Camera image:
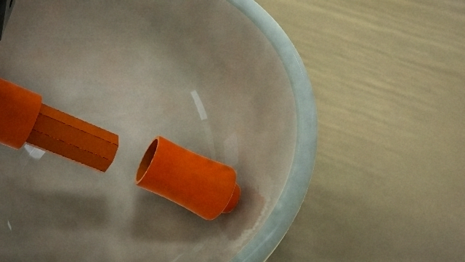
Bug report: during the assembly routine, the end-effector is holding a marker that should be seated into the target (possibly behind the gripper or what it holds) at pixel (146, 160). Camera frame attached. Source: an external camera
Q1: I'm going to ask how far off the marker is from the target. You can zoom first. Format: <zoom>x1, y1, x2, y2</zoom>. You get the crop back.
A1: <zoom>0, 32, 230, 262</zoom>
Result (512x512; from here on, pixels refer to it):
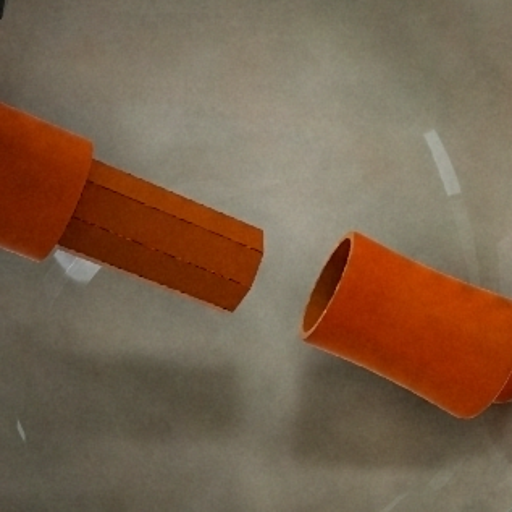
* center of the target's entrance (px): (326, 285)
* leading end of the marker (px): (242, 271)
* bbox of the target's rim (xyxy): [302, 238, 350, 332]
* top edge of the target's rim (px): (348, 237)
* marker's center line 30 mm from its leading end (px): (43, 191)
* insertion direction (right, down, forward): [0.86, 0.43, 0.29]
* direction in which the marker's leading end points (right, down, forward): [0.80, 0.37, 0.46]
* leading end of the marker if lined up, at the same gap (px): (255, 252)
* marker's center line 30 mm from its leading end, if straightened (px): (44, 180)
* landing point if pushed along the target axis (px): (311, 303)

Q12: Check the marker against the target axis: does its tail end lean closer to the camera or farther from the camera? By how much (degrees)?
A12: closer, 10.5°

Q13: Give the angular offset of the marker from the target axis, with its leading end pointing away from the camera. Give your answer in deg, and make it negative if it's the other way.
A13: 10.5

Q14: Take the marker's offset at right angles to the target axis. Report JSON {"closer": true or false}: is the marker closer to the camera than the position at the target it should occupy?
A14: {"closer": false}

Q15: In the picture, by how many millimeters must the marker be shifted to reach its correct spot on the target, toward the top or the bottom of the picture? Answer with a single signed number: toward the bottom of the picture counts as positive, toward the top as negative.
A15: -3.3 mm

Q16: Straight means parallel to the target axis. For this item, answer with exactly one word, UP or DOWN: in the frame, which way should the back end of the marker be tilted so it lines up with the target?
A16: UP

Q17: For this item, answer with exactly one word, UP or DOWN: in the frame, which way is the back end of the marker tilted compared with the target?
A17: DOWN
